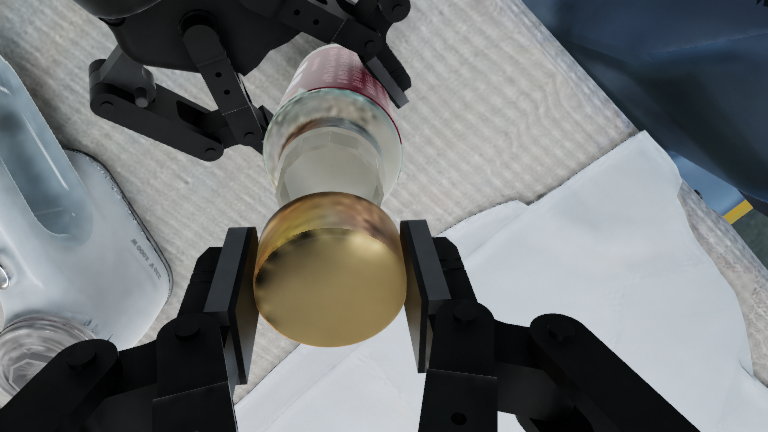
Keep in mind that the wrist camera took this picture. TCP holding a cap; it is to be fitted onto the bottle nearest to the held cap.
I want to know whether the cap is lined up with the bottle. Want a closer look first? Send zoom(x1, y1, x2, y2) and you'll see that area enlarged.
zoom(190, 130, 480, 420)
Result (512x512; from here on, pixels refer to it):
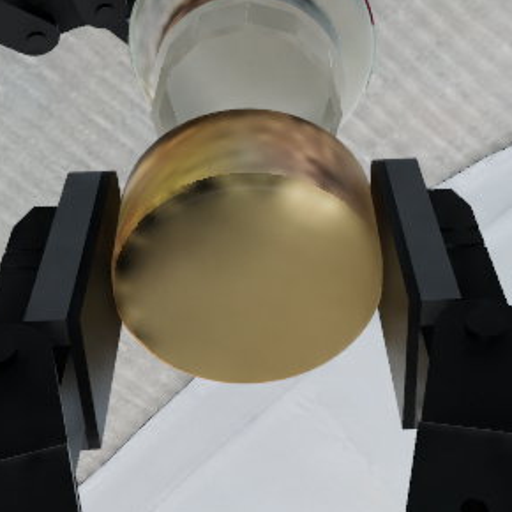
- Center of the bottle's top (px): (246, 114)
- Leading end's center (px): (248, 215)
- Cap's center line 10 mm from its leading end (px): (248, 254)
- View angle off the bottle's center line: 22°
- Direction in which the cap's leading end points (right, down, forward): [-0.08, -0.53, 0.84]
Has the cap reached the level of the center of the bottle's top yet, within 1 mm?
No
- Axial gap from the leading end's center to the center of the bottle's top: 26.0 mm
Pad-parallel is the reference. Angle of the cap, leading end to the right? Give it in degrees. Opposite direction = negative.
0
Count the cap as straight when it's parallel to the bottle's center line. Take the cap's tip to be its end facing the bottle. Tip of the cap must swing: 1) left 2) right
2
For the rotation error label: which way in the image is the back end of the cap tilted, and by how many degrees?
Right, 2°
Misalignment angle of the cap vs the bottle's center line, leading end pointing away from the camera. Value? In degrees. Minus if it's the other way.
-8
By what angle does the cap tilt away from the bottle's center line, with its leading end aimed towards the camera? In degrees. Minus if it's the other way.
8
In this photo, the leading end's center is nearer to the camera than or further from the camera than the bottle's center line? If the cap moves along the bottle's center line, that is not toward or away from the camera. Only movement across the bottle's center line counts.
Further
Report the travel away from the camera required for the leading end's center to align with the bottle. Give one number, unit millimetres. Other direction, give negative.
-7.1
